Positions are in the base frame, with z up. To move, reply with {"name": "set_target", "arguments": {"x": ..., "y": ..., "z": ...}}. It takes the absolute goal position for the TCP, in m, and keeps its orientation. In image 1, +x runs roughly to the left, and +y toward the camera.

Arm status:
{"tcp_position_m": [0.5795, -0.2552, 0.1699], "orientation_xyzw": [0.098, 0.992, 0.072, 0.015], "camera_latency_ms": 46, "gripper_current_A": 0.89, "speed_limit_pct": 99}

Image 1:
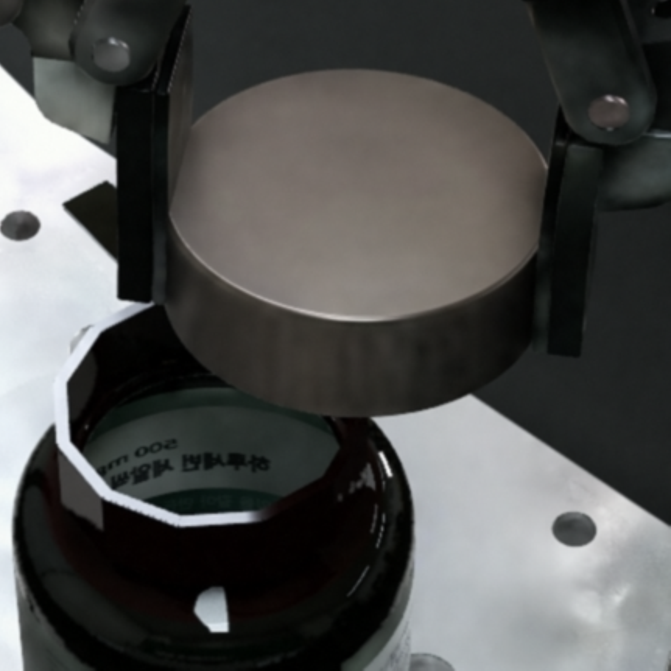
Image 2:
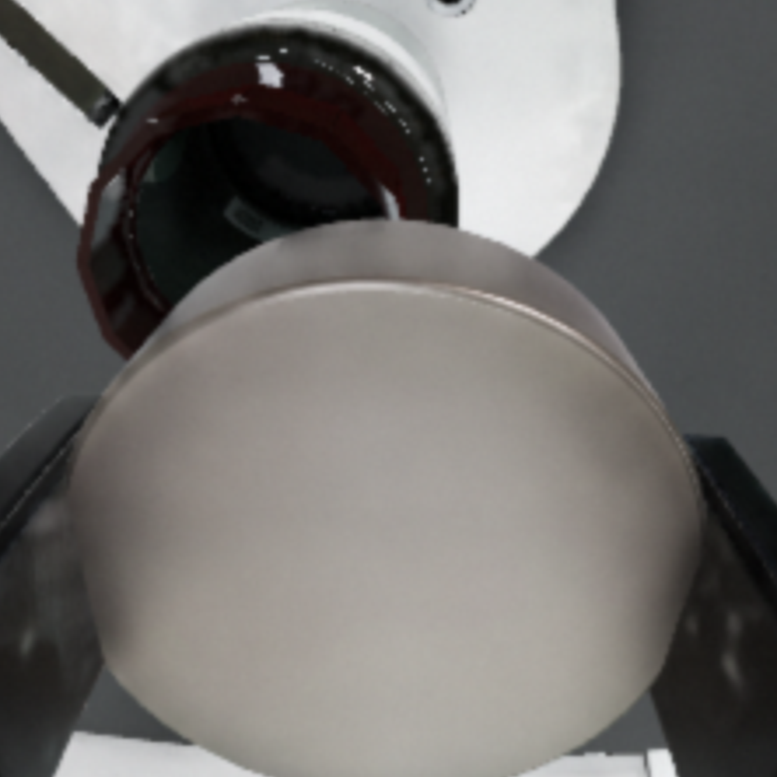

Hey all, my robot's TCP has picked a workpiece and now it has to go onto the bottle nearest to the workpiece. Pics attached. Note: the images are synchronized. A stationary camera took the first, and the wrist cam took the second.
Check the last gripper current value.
0.89 A
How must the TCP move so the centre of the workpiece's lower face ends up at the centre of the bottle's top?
{"name": "set_target", "arguments": {"x": 0.6002, "y": -0.2656, "z": 0.1331}}
